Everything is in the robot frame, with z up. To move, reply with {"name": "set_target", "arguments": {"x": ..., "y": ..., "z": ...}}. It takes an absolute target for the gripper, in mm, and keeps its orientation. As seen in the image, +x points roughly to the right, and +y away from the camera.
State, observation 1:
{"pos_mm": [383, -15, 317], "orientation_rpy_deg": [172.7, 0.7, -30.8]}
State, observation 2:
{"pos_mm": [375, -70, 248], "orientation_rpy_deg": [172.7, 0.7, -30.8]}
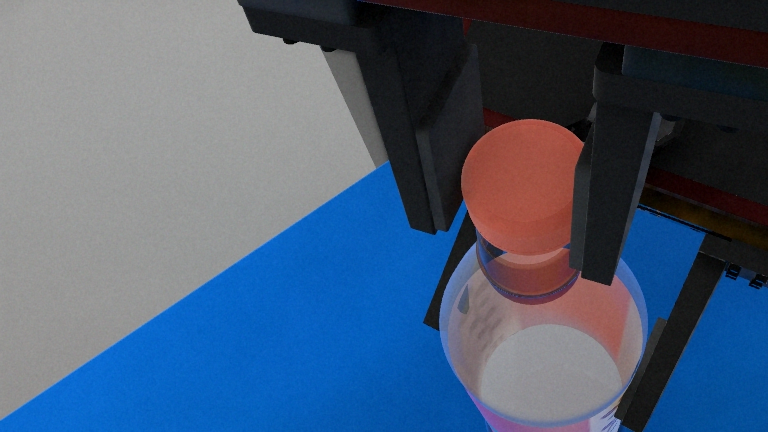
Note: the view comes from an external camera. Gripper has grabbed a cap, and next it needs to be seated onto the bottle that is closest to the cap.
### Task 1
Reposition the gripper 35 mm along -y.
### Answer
{"name": "set_target", "arguments": {"x": 375, "y": -105, "z": 248}}
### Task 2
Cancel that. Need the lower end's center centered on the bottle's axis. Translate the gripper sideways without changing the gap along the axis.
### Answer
{"name": "set_target", "arguments": {"x": 373, "y": -73, "z": 248}}
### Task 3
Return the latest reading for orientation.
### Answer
[172.7, 0.7, -30.8]
